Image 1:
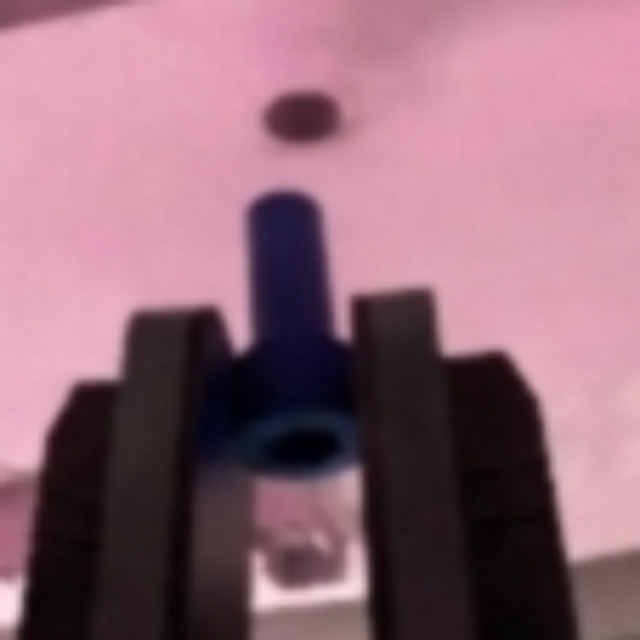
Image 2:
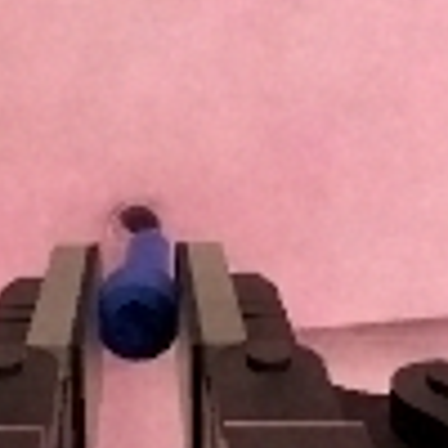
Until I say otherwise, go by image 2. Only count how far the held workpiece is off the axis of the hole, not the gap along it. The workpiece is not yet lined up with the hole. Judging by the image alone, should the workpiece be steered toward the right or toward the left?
Toward the left

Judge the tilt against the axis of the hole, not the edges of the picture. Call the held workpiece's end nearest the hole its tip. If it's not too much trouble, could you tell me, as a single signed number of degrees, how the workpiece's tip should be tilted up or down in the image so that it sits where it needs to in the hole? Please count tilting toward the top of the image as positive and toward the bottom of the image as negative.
-7°

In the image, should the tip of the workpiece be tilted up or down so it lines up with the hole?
down

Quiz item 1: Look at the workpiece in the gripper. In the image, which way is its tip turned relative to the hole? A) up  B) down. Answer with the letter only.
A
